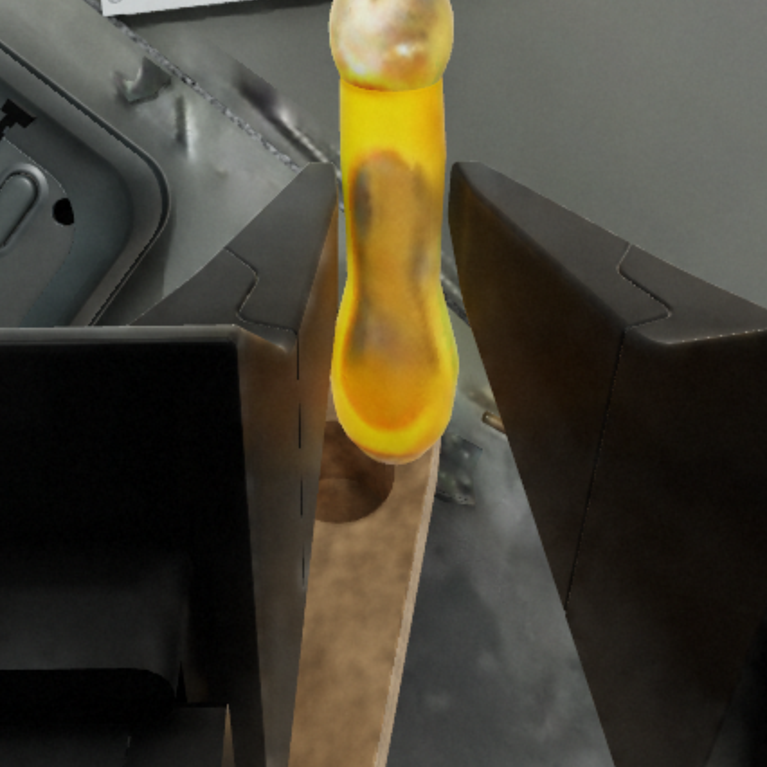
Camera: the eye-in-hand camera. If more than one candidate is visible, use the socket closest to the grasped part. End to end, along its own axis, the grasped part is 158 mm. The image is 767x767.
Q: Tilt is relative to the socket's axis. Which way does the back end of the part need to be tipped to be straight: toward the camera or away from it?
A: The back end needs to be tipped toward the camera.

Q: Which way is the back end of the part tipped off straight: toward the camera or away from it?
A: The back end is tipped away from the camera.

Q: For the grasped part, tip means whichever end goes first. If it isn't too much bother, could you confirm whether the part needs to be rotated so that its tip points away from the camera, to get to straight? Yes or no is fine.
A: Yes

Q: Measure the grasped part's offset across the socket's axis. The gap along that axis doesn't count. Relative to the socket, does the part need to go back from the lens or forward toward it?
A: Back from the lens, 7.9 mm.

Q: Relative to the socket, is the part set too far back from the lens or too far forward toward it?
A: Too far forward toward the lens, 7.9 mm.

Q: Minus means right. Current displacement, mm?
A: -10.3 mm

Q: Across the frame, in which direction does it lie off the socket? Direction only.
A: right
